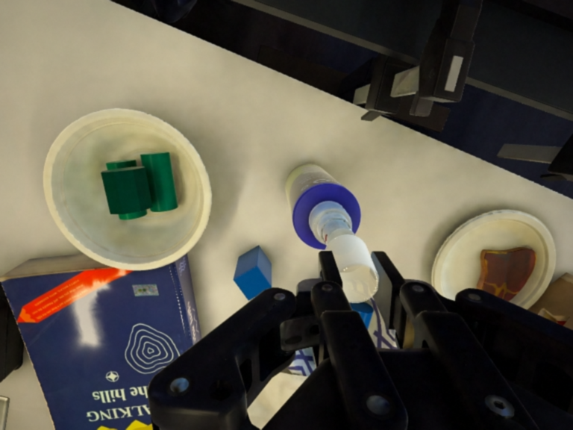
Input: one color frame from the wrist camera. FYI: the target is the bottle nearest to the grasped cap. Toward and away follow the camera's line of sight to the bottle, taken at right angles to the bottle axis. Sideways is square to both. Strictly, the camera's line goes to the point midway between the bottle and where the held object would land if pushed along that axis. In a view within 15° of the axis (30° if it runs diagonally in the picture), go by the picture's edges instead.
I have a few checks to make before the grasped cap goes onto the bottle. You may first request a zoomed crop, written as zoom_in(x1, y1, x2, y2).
zoom_in(310, 220, 410, 320)
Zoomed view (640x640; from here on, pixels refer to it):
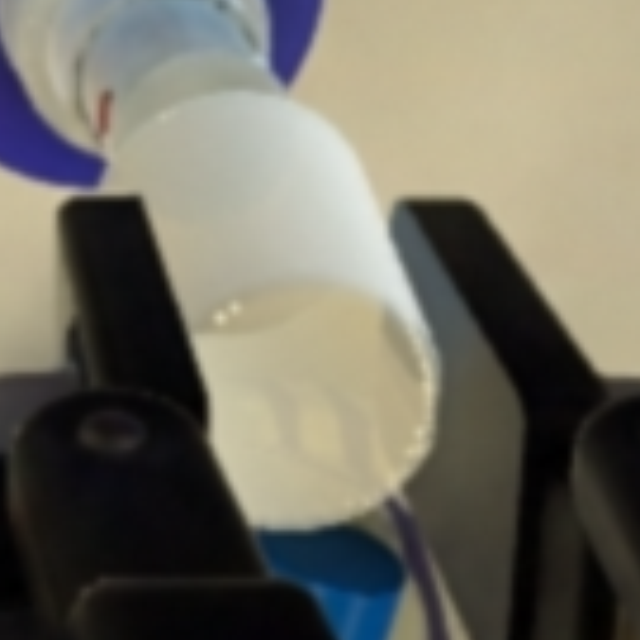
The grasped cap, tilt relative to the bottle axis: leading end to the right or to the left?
Right
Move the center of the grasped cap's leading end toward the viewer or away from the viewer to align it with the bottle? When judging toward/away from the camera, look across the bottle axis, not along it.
Toward
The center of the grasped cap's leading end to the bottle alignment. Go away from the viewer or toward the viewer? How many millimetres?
Toward, 4.1 mm
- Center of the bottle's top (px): (205,139)
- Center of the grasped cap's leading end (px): (230,220)
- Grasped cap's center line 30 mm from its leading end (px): (296,399)
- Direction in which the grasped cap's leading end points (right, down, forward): [0.01, -0.33, 0.94]
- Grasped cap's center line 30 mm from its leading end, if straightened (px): (318,375)
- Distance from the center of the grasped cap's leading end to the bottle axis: 4.4 mm
